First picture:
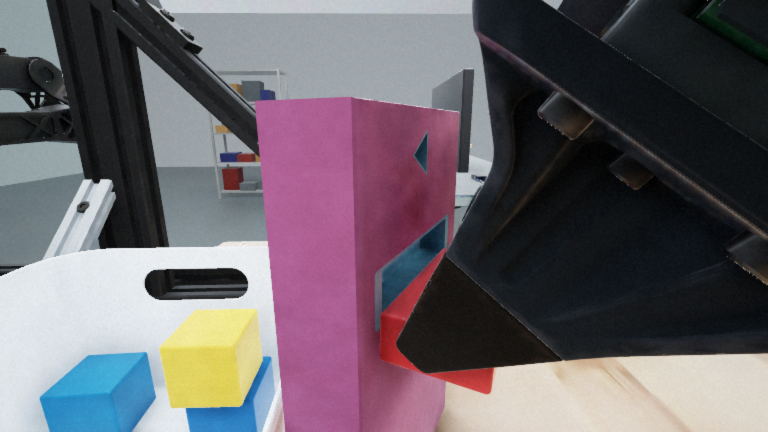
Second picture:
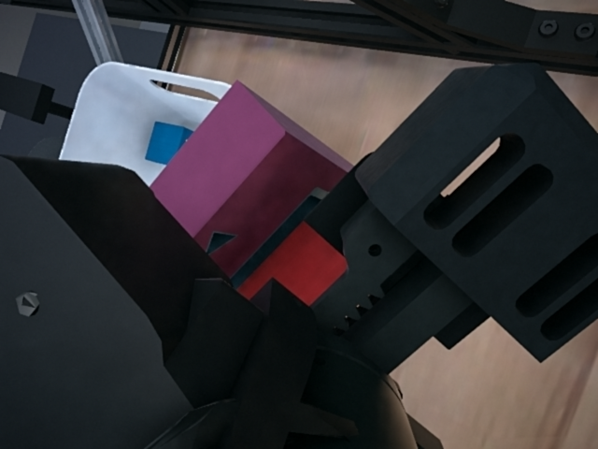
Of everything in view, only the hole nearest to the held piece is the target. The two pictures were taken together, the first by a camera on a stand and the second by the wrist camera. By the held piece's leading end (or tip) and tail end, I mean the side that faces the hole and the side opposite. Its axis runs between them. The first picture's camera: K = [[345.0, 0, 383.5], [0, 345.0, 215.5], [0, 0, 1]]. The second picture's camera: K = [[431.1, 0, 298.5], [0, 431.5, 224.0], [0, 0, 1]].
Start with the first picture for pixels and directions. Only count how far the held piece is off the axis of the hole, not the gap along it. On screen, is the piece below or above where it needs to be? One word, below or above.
below
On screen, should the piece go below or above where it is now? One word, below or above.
above
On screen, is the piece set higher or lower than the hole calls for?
lower
